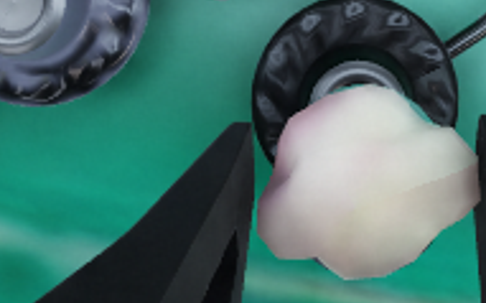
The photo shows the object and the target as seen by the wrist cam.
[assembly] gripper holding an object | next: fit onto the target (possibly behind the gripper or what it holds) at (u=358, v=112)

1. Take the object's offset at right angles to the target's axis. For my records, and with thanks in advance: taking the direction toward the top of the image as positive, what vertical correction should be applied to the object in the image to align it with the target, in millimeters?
+4.0 mm

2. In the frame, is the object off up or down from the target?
down

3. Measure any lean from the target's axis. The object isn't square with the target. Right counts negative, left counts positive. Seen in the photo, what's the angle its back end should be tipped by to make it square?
-4°

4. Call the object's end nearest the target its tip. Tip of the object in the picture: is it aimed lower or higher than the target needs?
higher
